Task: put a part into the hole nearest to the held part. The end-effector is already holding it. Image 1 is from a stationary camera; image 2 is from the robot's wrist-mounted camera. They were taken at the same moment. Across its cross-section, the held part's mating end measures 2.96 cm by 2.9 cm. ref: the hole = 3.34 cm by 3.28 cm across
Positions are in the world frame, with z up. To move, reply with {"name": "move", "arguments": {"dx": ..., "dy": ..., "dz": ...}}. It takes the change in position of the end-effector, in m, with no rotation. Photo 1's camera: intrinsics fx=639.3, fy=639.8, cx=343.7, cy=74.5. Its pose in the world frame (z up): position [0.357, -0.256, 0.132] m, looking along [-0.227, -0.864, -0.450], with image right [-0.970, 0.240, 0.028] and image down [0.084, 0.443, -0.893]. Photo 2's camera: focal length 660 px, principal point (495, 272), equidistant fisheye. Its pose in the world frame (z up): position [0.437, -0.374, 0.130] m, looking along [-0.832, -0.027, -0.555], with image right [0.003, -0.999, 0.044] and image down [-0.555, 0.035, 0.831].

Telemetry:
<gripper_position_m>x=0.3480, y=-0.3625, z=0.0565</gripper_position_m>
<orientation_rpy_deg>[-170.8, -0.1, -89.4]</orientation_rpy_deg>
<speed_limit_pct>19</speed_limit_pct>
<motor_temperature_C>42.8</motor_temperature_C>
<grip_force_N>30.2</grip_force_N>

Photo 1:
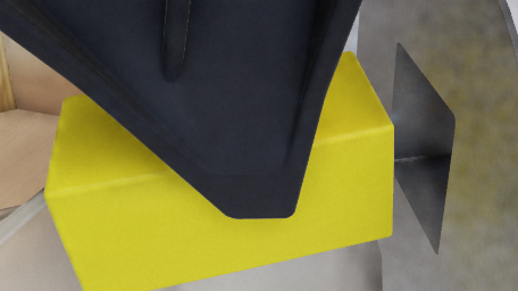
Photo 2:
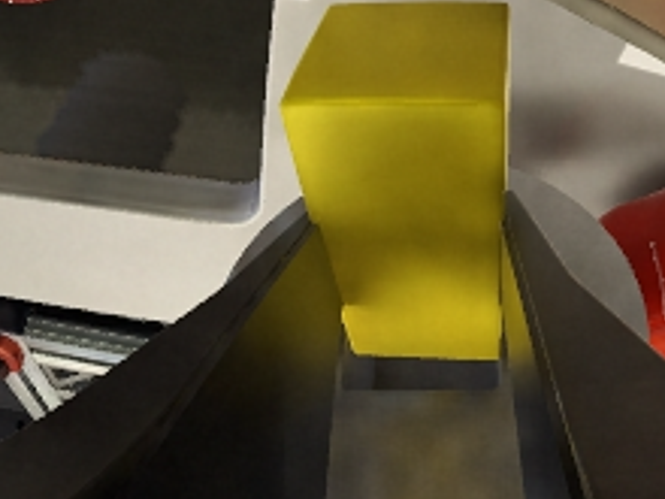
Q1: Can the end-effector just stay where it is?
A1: {"name": "move", "arguments": {"dx": 0.0000, "dy": 0.0000, "dz": 0.0000}}
